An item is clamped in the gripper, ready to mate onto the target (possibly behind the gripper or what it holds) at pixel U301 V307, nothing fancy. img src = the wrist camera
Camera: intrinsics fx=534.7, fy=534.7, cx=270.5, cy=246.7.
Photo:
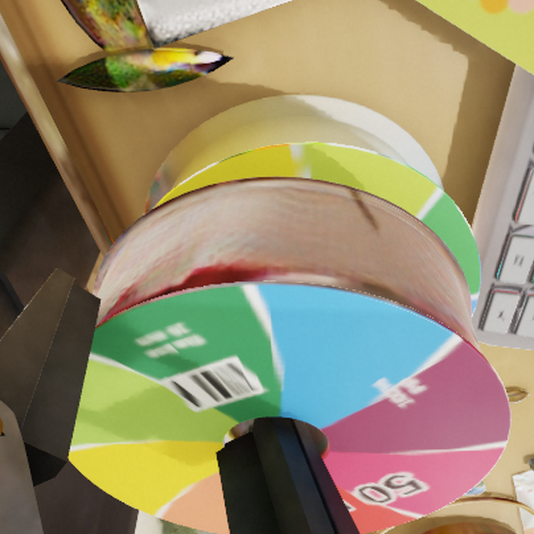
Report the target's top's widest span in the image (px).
359
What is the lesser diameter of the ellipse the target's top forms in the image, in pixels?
273
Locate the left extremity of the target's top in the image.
(126, 319)
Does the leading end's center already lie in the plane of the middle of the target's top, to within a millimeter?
No
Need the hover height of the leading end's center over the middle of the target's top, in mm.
22.9
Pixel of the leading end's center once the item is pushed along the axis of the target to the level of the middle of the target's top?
(277, 287)
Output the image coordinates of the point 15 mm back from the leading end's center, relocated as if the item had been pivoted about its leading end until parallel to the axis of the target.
(281, 368)
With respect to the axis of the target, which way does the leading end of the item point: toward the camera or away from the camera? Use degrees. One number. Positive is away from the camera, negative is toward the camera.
-4
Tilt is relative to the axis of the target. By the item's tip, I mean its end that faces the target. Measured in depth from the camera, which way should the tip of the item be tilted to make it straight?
Away from the camera
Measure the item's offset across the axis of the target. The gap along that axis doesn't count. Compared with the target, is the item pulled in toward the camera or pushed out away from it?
Pulled in
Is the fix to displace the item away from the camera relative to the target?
Yes
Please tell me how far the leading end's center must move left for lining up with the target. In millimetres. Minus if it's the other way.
-8.1
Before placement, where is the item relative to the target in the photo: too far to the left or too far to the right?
It's too far to the left.
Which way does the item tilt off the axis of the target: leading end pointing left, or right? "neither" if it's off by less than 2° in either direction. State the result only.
Right
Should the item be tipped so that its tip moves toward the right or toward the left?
Its tip should move toward the left.
